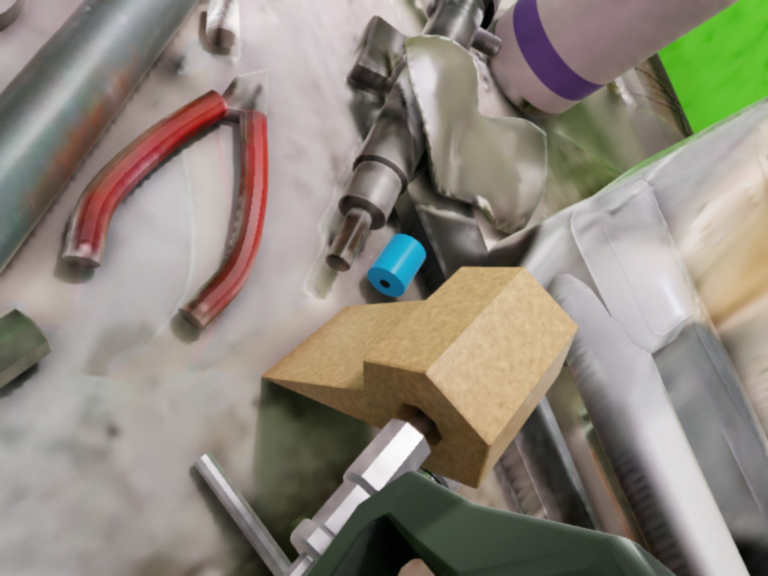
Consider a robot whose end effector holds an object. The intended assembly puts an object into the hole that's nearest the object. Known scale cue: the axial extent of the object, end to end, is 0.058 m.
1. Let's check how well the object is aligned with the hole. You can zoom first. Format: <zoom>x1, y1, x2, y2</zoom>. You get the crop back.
<zoom>240, 306, 510, 576</zoom>
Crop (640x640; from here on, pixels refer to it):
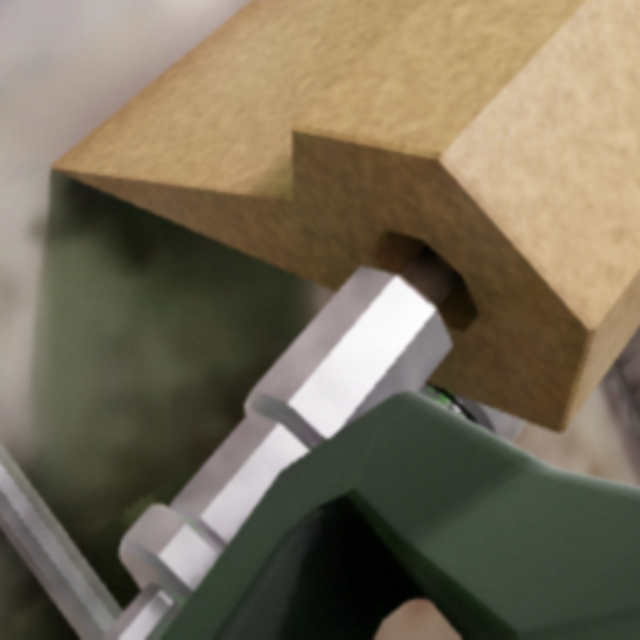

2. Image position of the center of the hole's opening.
[424, 280]

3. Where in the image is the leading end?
[404, 309]

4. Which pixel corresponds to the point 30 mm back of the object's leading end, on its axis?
[195, 561]

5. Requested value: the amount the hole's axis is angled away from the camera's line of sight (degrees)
63°

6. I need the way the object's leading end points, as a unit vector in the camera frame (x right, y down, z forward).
[0.61, -0.55, 0.57]

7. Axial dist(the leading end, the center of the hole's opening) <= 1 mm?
No

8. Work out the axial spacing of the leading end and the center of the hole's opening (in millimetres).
5 mm

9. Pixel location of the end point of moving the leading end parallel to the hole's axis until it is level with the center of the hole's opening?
[436, 271]

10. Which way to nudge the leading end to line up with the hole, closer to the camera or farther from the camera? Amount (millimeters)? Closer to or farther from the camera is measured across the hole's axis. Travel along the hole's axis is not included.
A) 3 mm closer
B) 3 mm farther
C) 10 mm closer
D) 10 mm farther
B

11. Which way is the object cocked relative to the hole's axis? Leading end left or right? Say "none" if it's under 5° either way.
none
